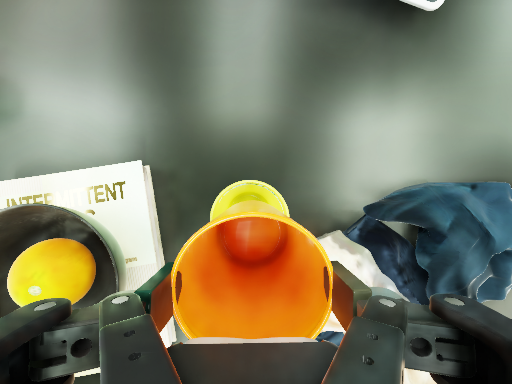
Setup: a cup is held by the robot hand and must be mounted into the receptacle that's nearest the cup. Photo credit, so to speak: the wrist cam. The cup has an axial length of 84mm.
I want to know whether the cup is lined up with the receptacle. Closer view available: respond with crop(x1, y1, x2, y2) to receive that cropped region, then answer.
crop(140, 130, 330, 320)
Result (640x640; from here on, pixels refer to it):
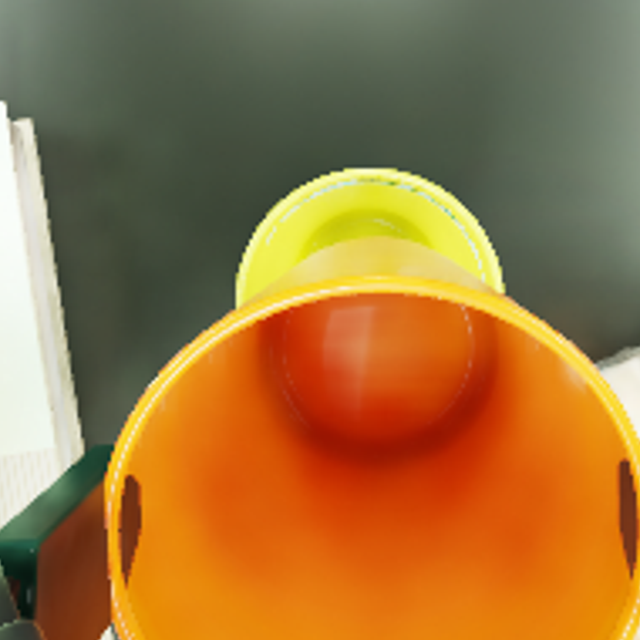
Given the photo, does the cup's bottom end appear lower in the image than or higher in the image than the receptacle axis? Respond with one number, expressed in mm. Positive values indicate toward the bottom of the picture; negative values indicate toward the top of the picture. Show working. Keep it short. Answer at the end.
Leading end at x=377, y=348, receptacle at x=370, y=302
Gap along the axis ≈ 39.2 mm
Pushed straight in, it lands at x=374, y=327
Its miss has a component of 25.0 px toward the bottom of the picture
Scale that way ≈ 3.47 px/mm
Offset = 25.0 / 3.47 = 7.2 mm
=> 7.2
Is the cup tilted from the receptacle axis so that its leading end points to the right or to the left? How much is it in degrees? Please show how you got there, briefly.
Leading end at x=377, y=348
50 mm back along its center line: x=378, y=441
If it were straight, that would be at x=382, y=393
The difference has a component of 3.8 px to the left
At about 5.59 px/mm, that's 3.8 / 5.59 = 0.7 mm
Its back end leans asin(0.7 / 50) = 1° that way, so its leading end points to the right
=> Right, 1°
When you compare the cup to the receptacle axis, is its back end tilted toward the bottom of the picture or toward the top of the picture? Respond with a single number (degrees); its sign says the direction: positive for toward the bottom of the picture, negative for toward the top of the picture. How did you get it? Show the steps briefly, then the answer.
Leading end at x=377, y=348
50 mm back along its center line: x=378, y=441
If it were straight, that would be at x=382, y=393
The difference has a component of 49.7 px toward the bottom of the picture
At about 5.61 px/mm, that's 49.7 / 5.61 = 8.9 mm
Its back end leans asin(8.9 / 50) = 10° that way, so its leading end points toward the top of the picture
=> 10
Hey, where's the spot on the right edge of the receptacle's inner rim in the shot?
x=497, y=301
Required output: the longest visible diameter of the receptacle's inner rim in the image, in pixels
255 px
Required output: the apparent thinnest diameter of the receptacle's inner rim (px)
251 px
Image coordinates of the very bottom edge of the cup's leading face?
x=376, y=450
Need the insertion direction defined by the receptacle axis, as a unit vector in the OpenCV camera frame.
[-0.04, 0.01, 1.00]
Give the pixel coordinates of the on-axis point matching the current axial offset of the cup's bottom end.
x=372, y=318
